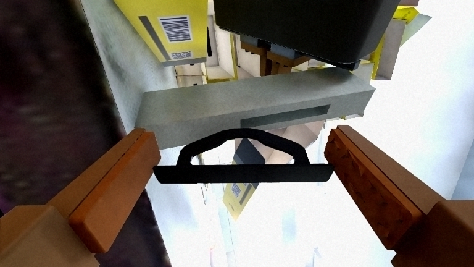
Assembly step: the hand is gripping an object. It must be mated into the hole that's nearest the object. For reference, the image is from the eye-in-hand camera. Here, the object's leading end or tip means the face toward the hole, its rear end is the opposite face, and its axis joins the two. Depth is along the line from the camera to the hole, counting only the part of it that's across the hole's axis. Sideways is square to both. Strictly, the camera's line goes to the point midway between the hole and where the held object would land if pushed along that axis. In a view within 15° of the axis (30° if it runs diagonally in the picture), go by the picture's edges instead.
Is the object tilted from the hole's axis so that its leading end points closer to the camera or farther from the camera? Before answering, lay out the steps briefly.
Leading end at (241, 129)
20 mm back along its center line: (242, 164)
If it were straight, that would be at (255, 163)
The difference has a component of 3.6 px closer to the camera
At about 1.62 px/mm, that's 3.6 / 1.62 = 2.2 mm
Its rear end leans asin(2.2 / 20) = 6° that way, so its leading end points farther from the camera
So: farther
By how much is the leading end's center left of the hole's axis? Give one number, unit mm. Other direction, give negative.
22.8
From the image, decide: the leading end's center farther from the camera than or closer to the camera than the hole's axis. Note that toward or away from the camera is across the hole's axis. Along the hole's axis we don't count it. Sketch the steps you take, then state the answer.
Leading end at (241, 129), hole at (286, 116)
Gap along the axis ≈ 16.4 mm
Pushed straight in, it lands at (233, 108)
Its miss has a component of 32.5 px closer to the camera
Scale that way ≈ 1.34 px/mm
Offset = 32.5 / 1.34 = 24.3 mm
So: closer
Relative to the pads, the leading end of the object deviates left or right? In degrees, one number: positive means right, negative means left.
0
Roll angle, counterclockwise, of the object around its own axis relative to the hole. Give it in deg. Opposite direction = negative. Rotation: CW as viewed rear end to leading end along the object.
0
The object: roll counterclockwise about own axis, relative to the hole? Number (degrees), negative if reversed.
0
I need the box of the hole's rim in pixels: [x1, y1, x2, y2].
[240, 104, 330, 129]
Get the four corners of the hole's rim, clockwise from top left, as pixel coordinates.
(240, 119), (330, 104), (326, 113), (240, 129)
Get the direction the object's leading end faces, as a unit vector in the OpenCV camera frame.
[0.00, -0.68, 0.73]
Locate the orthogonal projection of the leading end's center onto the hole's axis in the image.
(299, 135)
